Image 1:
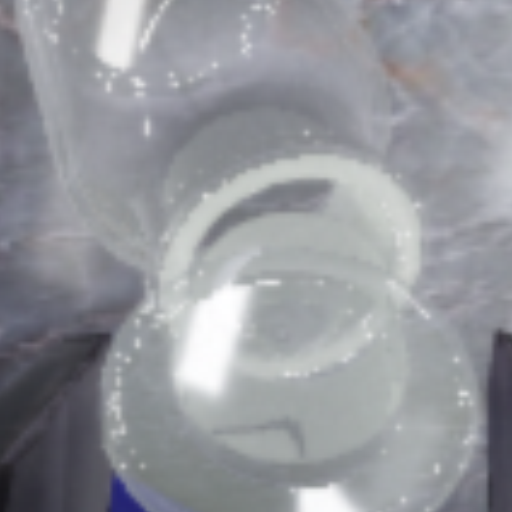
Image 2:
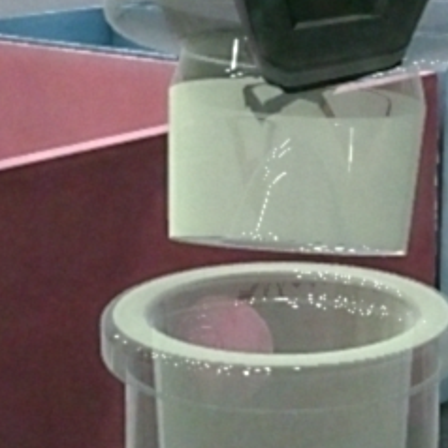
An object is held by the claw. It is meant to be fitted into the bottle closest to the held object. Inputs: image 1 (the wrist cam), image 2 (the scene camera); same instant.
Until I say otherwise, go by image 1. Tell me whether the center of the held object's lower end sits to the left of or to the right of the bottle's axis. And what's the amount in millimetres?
left, 1.6 mm

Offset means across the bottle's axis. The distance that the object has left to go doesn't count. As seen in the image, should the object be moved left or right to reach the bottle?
Right

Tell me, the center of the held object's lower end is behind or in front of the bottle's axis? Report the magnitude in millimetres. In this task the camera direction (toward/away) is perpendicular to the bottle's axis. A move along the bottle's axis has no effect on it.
in front, 1.3 mm

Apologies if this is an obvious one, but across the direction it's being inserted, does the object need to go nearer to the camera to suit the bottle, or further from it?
further

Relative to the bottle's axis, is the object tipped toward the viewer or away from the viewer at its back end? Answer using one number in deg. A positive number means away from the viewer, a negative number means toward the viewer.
-12

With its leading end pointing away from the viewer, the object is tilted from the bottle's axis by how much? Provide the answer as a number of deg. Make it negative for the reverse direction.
+12

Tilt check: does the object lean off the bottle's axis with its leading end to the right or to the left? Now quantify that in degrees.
right, 14°

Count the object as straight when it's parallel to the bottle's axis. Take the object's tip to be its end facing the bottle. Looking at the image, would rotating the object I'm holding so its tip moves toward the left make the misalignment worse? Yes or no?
No
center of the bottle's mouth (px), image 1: x=294, y=272
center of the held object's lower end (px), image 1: x=292, y=299
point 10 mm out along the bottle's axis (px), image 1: x=319, y=324
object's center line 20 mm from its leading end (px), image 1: x=289, y=405
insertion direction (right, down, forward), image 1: [-0.30, -0.53, 0.79]
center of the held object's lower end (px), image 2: x=287, y=246
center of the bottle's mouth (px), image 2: x=283, y=309
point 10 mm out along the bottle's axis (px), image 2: x=283, y=206
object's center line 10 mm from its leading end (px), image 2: x=294, y=141
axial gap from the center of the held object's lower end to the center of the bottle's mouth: 5.6 mm
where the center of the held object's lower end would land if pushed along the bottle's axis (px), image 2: x=287, y=303
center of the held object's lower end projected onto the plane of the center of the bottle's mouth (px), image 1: x=278, y=270
